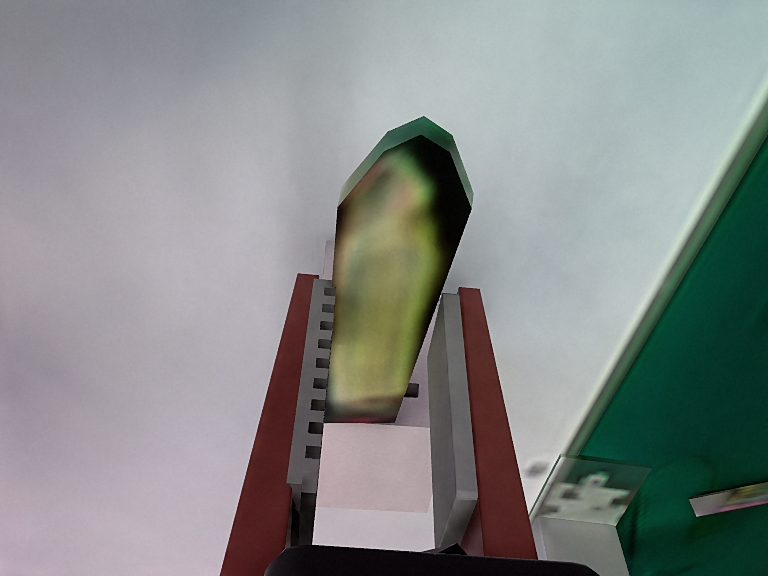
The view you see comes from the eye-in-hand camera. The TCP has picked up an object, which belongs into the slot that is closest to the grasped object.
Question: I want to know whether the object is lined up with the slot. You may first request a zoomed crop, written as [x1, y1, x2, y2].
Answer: [120, 126, 570, 576]
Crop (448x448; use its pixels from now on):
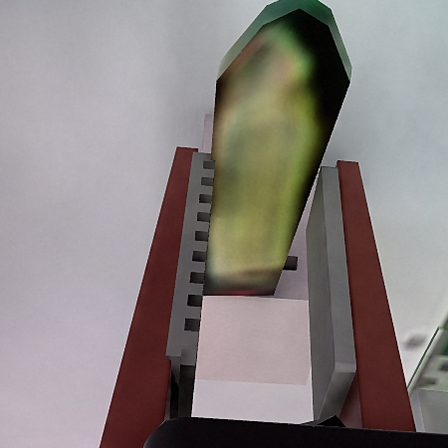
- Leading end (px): [238, 289]
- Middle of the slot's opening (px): [260, 262]
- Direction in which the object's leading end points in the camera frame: [-0.10, 0.55, 0.83]
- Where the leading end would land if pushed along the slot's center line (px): [238, 293]
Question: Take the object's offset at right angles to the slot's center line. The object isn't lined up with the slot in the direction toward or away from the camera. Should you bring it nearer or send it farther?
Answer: Farther
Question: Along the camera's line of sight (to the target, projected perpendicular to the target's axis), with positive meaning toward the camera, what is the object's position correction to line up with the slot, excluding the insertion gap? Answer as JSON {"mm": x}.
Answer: {"mm": -11}
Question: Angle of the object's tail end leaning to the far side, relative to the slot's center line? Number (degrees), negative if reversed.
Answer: -17
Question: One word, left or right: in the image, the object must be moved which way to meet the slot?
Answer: right
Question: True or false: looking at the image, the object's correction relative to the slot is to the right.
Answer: True
